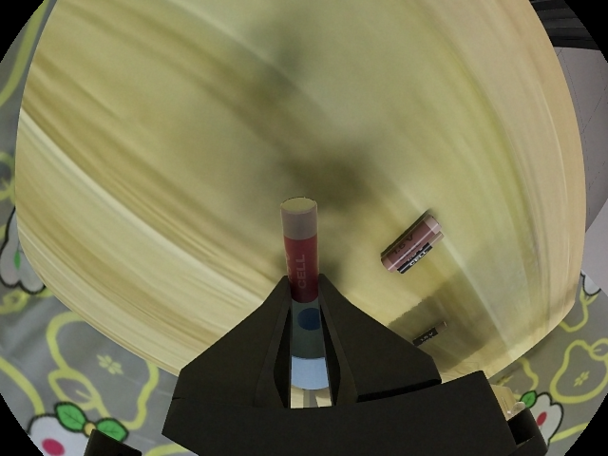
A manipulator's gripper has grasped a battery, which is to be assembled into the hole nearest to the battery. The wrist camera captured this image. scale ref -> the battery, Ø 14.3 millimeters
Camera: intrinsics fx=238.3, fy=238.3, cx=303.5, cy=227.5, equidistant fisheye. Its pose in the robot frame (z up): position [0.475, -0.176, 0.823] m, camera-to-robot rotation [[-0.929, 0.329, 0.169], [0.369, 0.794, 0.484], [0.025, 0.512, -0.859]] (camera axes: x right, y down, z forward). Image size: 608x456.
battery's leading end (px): (304, 294)
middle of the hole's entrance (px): (311, 318)
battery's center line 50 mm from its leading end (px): (298, 204)
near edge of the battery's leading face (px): (305, 305)
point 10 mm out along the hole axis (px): (310, 307)
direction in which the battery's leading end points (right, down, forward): [0.05, 0.85, 0.52]
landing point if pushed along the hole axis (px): (306, 322)

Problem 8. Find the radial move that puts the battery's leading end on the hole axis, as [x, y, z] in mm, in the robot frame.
[-2.8, 1.0, -2.9]

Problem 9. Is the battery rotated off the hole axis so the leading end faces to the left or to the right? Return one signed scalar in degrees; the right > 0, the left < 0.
0.3

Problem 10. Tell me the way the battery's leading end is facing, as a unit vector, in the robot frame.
[0.32, 0.95, -0.01]

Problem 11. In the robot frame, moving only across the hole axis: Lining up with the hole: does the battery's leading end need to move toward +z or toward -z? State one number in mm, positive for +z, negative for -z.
-2.9

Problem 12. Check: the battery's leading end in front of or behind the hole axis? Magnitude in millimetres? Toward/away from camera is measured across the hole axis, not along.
in front, 2.9 mm

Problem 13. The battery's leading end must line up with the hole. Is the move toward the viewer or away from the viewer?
away

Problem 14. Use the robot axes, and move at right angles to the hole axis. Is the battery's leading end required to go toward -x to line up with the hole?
yes

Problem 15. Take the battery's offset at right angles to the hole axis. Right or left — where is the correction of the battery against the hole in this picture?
Right

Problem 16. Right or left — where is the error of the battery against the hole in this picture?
Left
